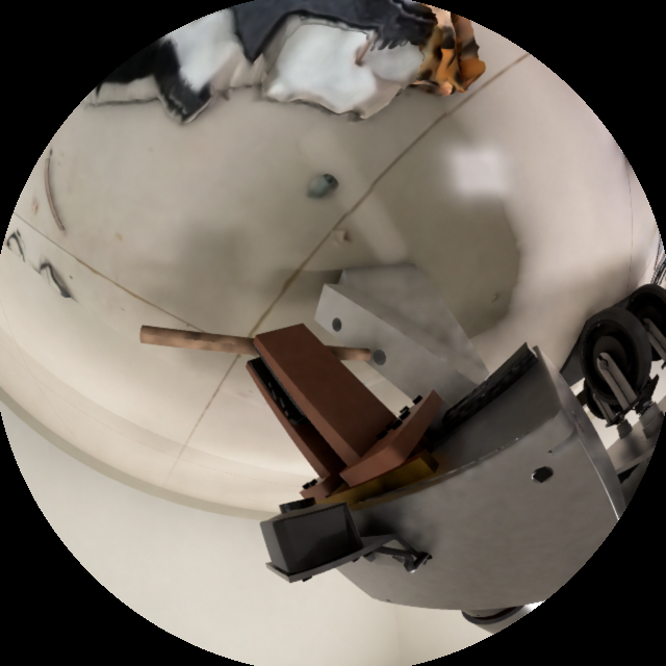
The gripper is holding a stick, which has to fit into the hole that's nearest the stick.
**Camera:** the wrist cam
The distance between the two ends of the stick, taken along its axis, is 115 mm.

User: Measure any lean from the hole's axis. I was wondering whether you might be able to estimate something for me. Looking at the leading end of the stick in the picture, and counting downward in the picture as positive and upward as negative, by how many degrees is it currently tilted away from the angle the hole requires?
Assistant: +13°
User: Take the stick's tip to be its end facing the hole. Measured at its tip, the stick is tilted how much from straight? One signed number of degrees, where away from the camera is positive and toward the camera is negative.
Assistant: -8°
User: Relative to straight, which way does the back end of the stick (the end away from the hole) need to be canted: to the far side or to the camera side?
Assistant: Camera side
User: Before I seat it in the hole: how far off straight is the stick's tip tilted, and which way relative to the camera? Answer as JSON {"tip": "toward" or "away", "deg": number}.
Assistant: {"tip": "toward", "deg": 8}
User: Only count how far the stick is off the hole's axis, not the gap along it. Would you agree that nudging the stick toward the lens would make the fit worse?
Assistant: No
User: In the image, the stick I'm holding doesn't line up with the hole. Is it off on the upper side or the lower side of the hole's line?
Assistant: upper
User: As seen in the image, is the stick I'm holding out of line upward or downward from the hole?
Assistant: upward
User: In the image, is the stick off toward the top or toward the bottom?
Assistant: Top
